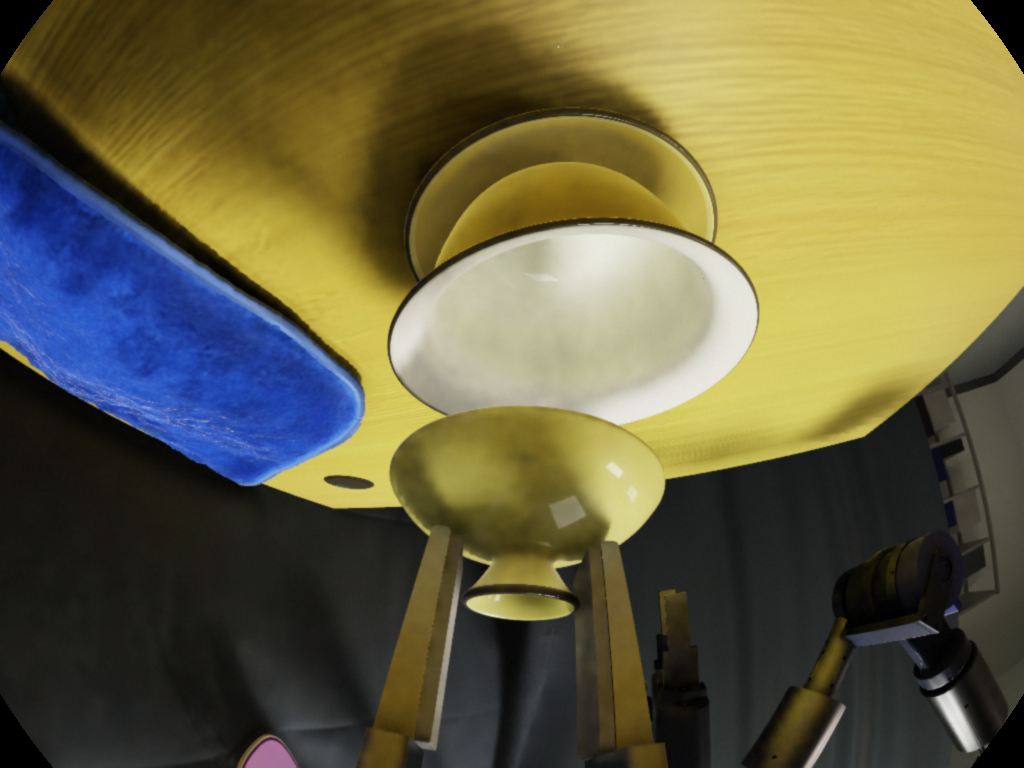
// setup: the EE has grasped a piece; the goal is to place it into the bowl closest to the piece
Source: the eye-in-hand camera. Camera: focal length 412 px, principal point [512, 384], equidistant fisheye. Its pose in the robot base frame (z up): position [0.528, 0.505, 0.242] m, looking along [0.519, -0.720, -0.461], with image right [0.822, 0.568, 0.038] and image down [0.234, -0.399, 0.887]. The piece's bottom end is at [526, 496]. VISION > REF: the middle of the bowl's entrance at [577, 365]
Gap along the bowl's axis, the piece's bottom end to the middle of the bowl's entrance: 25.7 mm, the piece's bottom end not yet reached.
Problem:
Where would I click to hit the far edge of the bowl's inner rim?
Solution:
[574, 429]
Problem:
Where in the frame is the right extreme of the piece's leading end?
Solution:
[662, 490]
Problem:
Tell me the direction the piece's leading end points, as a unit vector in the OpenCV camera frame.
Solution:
[0.06, -0.70, 0.71]
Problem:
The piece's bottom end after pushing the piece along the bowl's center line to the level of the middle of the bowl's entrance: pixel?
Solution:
[522, 411]
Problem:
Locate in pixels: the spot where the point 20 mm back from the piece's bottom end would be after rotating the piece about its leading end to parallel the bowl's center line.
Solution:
[529, 568]
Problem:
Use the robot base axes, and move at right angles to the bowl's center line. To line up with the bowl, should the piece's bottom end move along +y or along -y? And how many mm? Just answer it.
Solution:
29 mm +y
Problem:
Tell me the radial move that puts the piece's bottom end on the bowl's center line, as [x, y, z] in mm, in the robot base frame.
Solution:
[-4.1, 28.9, 0.0]
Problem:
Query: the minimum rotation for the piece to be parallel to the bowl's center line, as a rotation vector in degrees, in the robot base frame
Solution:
[11, 15, 0]
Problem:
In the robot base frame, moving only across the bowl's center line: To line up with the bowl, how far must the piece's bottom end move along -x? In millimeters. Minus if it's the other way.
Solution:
4
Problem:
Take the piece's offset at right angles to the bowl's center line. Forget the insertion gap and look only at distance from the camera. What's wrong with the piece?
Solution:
Too far from the camera.
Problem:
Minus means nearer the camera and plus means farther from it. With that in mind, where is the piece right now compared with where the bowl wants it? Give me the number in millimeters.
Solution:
+24 mm
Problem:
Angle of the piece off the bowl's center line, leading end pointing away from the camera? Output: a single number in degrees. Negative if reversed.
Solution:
18
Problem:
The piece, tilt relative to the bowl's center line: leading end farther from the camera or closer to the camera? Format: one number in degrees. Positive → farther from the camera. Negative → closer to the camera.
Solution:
18
